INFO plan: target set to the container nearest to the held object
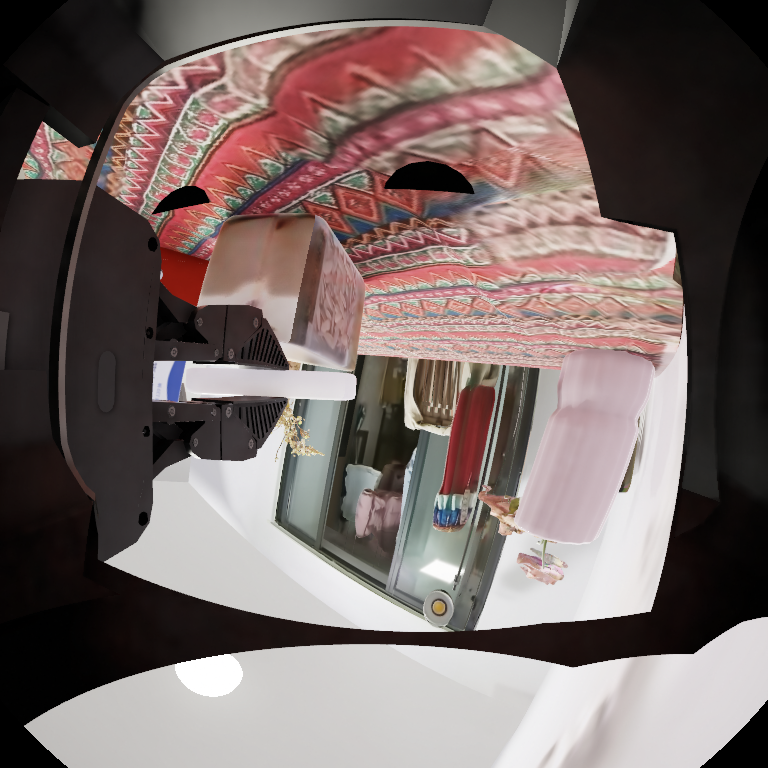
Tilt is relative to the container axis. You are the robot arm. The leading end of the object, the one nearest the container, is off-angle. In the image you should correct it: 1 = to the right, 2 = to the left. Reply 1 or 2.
1
